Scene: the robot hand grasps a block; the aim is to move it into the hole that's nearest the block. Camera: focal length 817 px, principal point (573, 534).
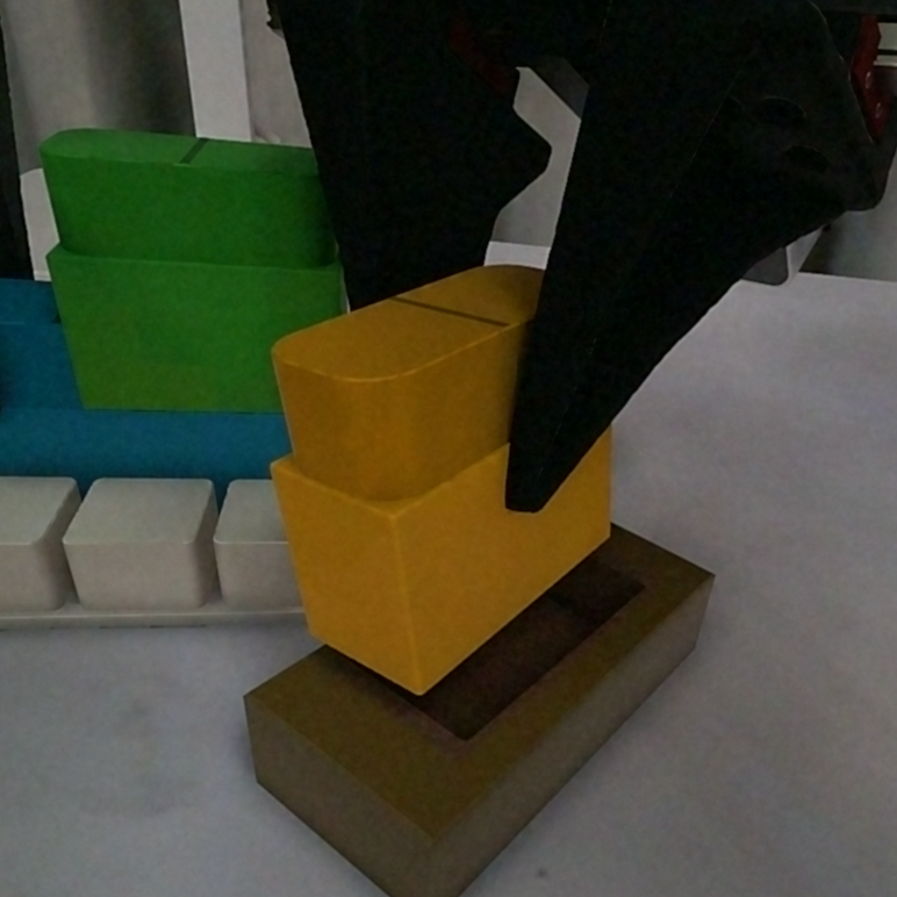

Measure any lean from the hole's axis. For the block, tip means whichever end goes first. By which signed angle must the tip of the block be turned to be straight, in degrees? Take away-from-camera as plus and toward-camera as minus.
+2°
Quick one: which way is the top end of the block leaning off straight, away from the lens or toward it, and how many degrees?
Away from the lens, 2°
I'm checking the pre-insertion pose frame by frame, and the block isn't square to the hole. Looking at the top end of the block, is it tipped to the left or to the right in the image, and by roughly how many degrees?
To the left, about 7°
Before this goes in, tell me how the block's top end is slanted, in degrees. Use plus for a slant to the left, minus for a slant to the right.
+7°
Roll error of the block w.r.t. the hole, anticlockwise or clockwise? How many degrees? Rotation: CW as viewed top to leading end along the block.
anticlockwise, 1 deg
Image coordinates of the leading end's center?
(472, 581)
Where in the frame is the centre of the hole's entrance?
(510, 619)
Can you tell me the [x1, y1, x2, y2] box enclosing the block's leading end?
[308, 497, 611, 698]
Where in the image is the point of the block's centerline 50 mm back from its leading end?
(450, 352)
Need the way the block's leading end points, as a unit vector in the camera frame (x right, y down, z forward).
[0.01, 0.83, 0.56]
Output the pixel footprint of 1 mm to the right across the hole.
4.6
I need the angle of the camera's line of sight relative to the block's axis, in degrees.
53 deg
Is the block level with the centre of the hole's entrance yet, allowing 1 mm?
no
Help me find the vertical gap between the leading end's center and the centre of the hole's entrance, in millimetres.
10.8 mm
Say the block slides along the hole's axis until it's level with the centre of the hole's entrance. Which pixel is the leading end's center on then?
(469, 620)
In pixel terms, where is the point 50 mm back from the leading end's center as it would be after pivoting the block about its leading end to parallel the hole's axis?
(486, 357)
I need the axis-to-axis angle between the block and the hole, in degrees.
7 deg
